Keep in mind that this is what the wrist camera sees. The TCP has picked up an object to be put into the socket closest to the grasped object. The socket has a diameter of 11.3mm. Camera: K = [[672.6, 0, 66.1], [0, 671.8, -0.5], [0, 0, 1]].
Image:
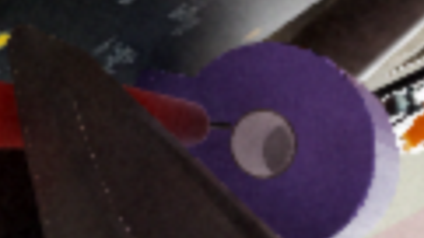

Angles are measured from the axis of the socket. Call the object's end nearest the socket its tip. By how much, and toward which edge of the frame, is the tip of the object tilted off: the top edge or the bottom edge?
7° toward the top edge
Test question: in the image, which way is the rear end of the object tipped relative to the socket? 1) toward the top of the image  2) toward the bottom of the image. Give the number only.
2
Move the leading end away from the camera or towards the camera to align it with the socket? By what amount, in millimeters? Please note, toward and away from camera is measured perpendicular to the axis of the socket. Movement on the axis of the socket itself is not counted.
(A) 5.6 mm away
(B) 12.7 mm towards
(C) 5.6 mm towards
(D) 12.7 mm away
C
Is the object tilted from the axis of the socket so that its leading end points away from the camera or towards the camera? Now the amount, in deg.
Towards, 3°
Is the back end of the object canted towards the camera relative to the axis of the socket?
No
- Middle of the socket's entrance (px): (262, 143)
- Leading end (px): (231, 125)
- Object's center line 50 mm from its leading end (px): (41, 115)
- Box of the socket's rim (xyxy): [232, 111, 294, 176]
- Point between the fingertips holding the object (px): (24, 65)
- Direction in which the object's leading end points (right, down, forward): [0.66, 0.16, 0.73]
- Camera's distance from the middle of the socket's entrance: 12.7 cm
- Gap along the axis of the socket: 1.9 mm
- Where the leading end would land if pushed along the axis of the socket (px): (235, 127)
